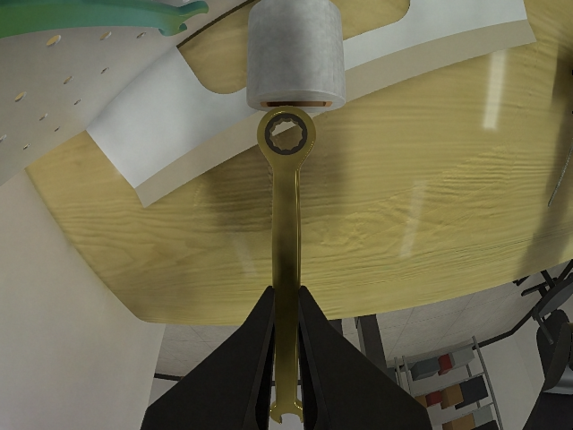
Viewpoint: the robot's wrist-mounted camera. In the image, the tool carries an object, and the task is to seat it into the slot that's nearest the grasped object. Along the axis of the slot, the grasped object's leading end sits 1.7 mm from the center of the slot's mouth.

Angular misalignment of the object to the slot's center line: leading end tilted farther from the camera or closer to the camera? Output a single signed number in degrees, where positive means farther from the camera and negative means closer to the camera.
1.3

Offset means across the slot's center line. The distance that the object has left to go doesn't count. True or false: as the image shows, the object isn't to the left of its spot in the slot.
False

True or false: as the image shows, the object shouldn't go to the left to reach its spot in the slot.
True

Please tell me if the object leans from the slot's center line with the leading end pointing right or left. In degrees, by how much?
Right, 0.6°

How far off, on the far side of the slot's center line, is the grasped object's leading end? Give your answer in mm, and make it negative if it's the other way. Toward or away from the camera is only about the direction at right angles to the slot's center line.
-2.5

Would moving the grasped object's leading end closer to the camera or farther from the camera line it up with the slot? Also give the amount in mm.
Farther, 2.5 mm

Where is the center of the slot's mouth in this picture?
(296, 103)

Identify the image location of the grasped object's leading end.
(286, 106)

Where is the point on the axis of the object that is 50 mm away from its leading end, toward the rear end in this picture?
(286, 238)

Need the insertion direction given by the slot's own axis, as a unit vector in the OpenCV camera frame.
[-0.01, -0.98, -0.18]

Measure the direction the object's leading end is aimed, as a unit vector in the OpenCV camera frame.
[0.00, -0.99, -0.16]

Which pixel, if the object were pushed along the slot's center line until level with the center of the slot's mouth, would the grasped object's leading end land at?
(286, 102)
